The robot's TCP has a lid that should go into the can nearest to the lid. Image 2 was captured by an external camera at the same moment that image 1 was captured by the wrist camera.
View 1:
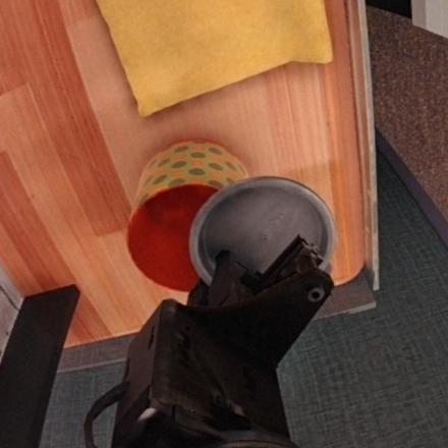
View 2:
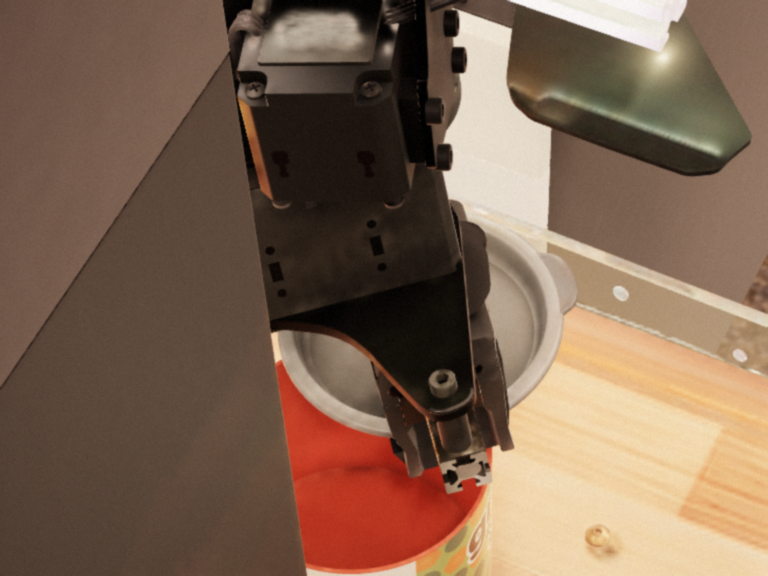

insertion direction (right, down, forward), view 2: [0.02, 0.60, 0.80]
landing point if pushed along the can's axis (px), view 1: (260, 230)
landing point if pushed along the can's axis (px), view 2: (422, 351)
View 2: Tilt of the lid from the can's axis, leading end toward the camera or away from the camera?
toward
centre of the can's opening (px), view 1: (193, 243)
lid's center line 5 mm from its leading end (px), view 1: (263, 244)
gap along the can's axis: 6 mm
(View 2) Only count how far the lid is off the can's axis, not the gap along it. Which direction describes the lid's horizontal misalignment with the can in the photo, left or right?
Right
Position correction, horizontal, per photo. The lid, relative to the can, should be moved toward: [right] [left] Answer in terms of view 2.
Left
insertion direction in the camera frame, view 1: [-0.22, -0.64, 0.74]
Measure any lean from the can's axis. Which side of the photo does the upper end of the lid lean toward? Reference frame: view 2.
The left.
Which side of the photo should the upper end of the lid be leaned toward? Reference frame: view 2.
The right.
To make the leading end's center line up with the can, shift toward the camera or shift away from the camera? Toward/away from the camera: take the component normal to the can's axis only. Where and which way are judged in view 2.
toward
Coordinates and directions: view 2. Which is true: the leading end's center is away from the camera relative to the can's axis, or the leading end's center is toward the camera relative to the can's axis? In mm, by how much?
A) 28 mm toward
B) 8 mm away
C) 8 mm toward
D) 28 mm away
D
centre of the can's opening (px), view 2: (353, 454)
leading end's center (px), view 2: (421, 335)
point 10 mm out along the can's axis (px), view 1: (192, 256)
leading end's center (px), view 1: (262, 238)
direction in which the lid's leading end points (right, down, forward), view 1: [-0.21, -0.59, 0.78]
